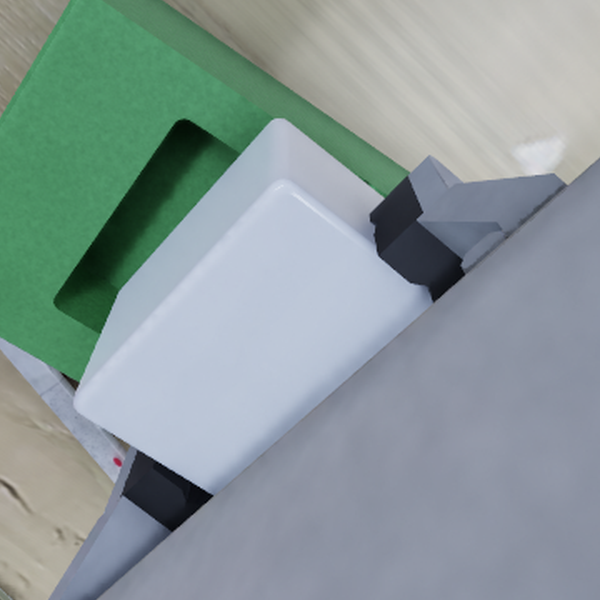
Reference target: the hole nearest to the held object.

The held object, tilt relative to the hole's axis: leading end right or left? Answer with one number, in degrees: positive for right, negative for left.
-0.8
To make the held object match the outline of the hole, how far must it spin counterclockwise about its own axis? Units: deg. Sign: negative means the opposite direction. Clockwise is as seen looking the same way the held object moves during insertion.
+4.8
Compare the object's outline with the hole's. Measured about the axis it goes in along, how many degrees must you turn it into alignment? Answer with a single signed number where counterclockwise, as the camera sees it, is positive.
+4.8 degrees
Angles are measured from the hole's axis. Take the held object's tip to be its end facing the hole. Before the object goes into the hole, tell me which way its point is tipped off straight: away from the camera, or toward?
Toward
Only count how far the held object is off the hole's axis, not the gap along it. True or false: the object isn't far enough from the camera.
True
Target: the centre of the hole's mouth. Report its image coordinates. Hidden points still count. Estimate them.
(217, 280)
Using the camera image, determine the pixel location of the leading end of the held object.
(292, 283)
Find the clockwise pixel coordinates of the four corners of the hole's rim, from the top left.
(180, 114), (393, 255), (249, 421), (49, 304)
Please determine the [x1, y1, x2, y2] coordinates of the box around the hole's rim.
[49, 114, 393, 421]
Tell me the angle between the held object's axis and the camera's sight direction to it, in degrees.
35.8°
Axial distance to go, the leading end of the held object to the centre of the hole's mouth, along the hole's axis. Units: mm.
6 mm
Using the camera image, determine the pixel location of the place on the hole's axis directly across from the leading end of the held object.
(214, 296)
